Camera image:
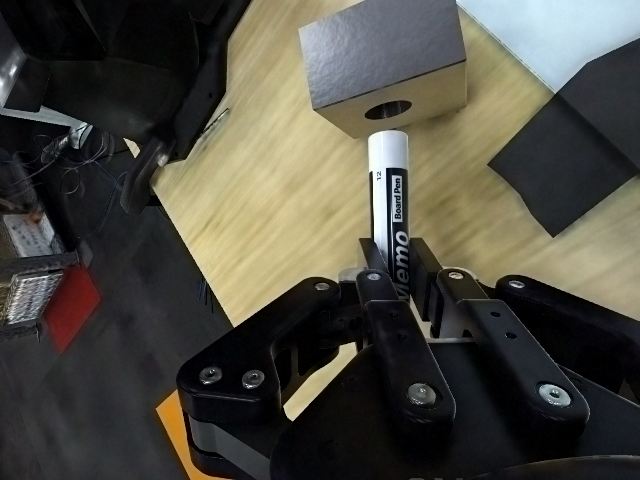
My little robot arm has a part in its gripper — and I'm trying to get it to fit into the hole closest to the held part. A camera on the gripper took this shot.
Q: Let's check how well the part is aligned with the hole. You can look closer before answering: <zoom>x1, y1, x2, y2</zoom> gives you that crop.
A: <zoom>250, 20, 490, 260</zoom>
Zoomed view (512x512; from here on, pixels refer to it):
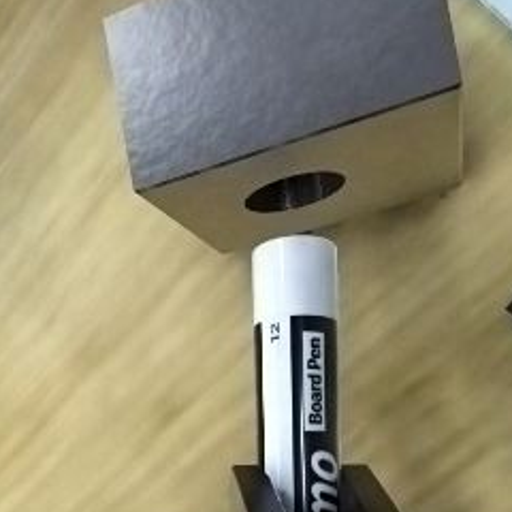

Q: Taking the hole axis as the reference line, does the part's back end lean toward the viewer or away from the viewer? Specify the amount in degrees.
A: 7° toward

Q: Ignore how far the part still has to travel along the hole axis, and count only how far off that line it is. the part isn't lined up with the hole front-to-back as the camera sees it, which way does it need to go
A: back, away from the camera

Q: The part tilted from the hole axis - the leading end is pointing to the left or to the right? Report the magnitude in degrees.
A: 8° right

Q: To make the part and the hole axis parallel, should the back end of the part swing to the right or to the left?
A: Right

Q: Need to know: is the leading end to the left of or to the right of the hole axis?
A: Left

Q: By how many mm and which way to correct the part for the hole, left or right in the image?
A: 2.3 mm right
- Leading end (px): [293, 250]
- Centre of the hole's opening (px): [294, 193]
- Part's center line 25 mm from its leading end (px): [296, 362]
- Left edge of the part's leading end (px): [252, 254]
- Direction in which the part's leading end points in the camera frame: [0.00, -1.00, 0.10]
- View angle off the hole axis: 72°
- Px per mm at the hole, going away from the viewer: 1.4
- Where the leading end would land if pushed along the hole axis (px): [283, 189]
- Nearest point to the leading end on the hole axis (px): [305, 252]
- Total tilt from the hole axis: 11°
